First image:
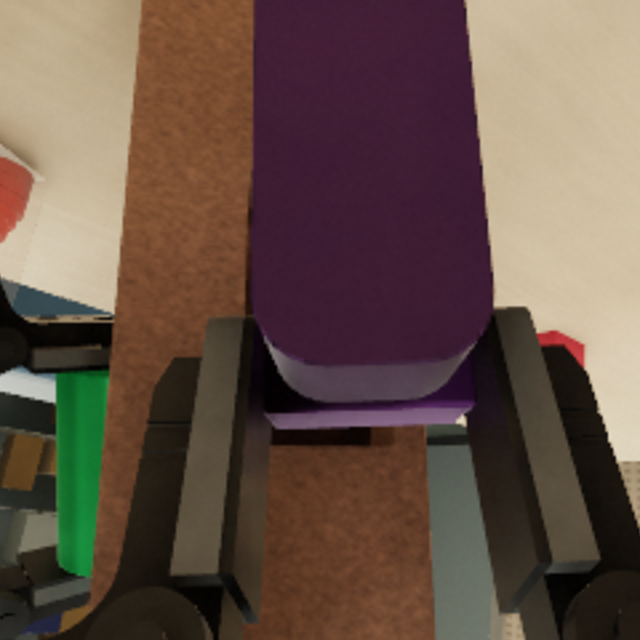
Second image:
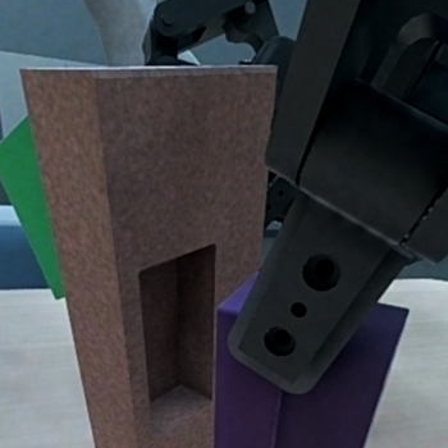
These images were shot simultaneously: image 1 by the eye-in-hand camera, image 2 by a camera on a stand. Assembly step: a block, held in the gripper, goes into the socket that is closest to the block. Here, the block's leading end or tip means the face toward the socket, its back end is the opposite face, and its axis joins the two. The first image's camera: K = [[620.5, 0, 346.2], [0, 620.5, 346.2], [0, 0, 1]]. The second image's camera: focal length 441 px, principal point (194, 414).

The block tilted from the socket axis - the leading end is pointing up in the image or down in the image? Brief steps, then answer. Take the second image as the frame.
Leading end at (237, 380)
30 mm back along its center line: (334, 408)
If it were straight, that would be at (324, 422)
The difference has a component of 16.5 px up in the image
At about 3.65 px/mm, that's 16.5 / 3.65 = 4.5 mm
Its back end leans asin(4.5 / 30) = 9° that way, so its leading end points down in the image
Answer: down

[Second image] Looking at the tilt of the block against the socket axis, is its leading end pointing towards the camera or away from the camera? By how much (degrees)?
towards, 11 degrees
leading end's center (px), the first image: (359, 260)
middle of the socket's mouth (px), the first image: (319, 304)
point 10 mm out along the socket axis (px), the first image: (329, 288)
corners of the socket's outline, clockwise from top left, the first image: (248, 170), (385, 186), (394, 446), (240, 445)
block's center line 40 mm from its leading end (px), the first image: (365, 132)
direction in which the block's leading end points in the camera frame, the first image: [0.00, 0.27, 0.96]
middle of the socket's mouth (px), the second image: (182, 349)
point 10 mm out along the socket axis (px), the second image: (204, 359)
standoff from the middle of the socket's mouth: 25.6 mm
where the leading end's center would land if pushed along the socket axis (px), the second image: (177, 351)
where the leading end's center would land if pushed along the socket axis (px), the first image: (329, 304)
